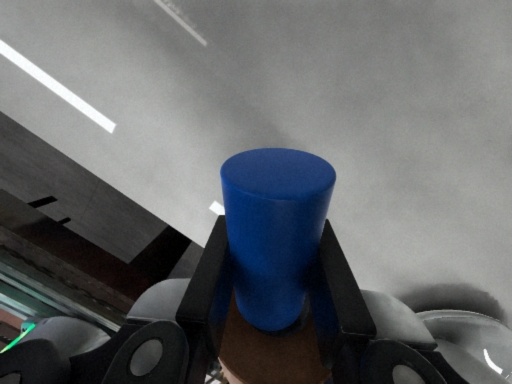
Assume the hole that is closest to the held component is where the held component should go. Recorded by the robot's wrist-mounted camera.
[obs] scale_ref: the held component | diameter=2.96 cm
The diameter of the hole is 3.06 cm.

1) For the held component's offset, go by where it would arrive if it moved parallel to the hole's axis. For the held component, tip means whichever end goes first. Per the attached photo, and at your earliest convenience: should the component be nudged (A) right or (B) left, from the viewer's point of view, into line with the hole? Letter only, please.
A
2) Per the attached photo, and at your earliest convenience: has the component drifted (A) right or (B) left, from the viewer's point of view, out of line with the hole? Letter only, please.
B
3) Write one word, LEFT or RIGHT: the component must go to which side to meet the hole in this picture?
RIGHT
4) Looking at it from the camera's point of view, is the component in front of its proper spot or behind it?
front
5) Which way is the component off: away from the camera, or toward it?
toward
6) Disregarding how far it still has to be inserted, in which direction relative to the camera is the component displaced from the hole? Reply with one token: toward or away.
toward
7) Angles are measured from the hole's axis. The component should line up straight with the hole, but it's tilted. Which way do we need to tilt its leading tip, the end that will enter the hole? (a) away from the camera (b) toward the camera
a
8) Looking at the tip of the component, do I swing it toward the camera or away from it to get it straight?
Away
